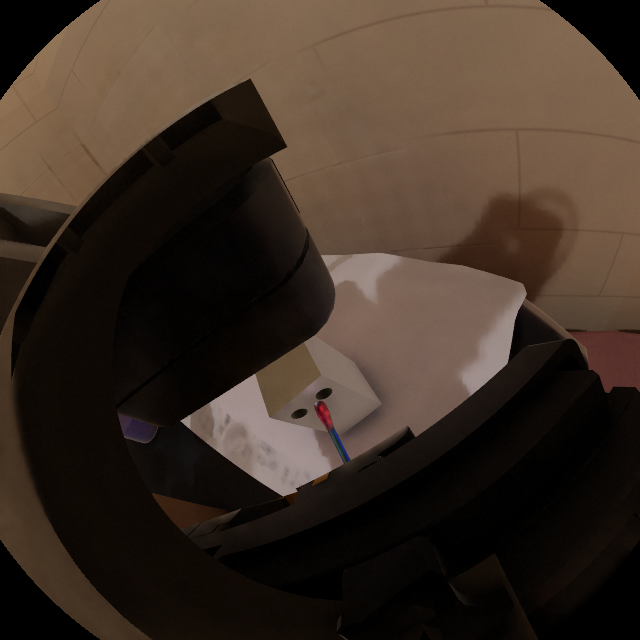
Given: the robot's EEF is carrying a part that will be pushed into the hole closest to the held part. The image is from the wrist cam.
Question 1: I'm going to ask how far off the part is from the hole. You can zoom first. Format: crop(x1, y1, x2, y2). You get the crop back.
crop(270, 370, 370, 470)
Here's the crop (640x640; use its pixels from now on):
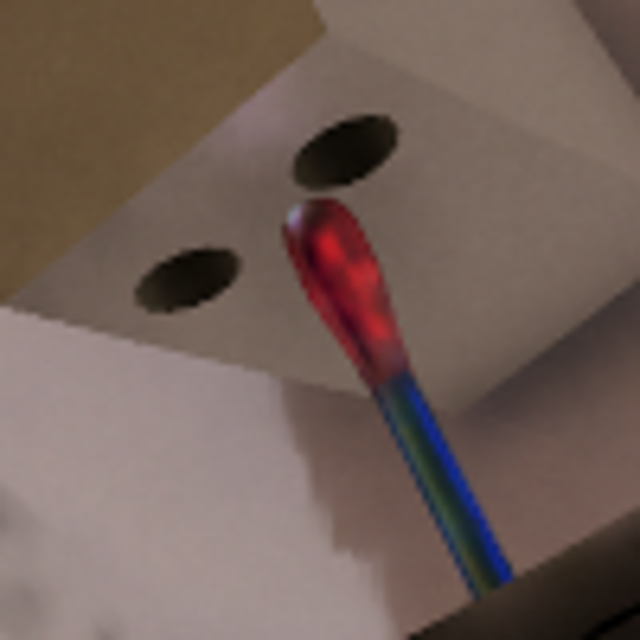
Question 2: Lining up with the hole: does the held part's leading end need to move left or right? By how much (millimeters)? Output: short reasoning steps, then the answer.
Leading end at [306, 204], hole at [345, 153]
Gap along the axis ≈ 4.2 mm
Pushed straight in, it lands at [287, 164]
Its miss has a component of 56.8 px left
Scale that way ≈ 12.29 px/mm
Offset = 56.8 / 12.29 = 4.6 mm
So: Right, 4.6 mm
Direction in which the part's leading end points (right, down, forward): [-0.37, -0.58, 0.72]
